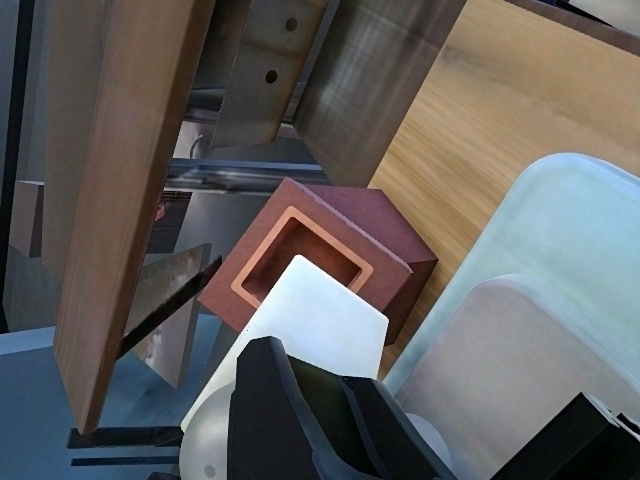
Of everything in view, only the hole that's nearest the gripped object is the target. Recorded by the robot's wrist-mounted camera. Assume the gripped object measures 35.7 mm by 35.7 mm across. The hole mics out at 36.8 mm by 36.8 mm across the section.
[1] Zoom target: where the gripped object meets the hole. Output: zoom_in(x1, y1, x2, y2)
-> zoom_in(130, 120, 490, 480)
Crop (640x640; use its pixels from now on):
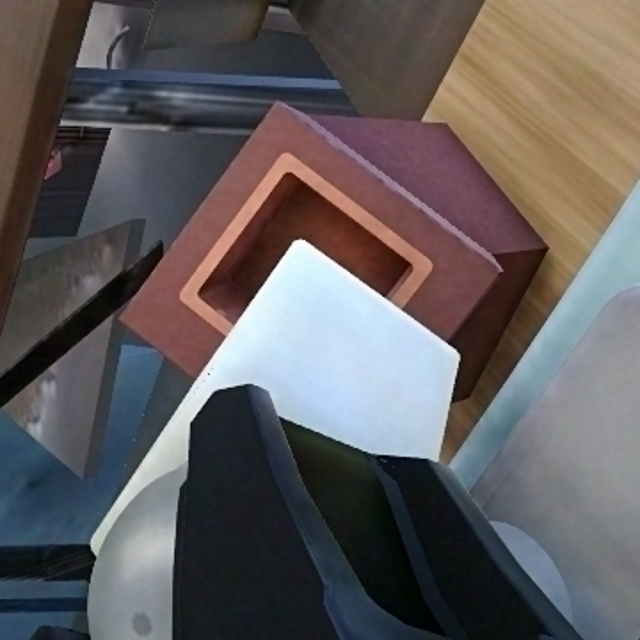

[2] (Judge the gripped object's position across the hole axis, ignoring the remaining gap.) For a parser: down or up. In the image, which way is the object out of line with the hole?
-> down

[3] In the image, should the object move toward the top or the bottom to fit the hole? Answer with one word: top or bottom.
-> top

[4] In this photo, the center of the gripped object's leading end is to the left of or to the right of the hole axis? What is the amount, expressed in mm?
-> right, 10 mm

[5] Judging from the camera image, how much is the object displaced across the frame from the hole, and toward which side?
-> 10 mm toward the right

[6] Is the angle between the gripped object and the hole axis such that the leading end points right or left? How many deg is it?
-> right, 2°

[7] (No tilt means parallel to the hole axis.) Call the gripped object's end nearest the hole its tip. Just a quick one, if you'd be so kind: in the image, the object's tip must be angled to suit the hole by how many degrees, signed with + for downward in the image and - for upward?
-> +7°

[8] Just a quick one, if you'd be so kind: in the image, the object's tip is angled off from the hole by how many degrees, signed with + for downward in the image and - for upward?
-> -7°

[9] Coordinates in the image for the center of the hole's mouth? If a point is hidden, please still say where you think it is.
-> [303, 281]

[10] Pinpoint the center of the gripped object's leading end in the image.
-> [325, 368]

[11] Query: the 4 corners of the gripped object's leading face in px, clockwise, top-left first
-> [300, 235], [462, 351], [348, 495], [195, 383]

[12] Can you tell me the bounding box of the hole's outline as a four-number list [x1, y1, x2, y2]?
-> [194, 169, 416, 393]

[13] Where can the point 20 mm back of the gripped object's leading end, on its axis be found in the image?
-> [305, 412]

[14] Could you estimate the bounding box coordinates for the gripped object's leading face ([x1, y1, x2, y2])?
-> [195, 235, 462, 495]

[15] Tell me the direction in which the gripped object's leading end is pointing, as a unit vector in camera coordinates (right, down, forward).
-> [0.14, -0.16, 0.98]

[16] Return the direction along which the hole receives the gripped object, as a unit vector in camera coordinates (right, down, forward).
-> [0.12, -0.04, 0.99]

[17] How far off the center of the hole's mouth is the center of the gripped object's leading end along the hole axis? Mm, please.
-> Can't tell exactly from nearly end-on: roughly 31 to 51 mm. A side view would help.

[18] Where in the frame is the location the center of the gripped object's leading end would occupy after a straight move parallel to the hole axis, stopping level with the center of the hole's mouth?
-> [347, 329]
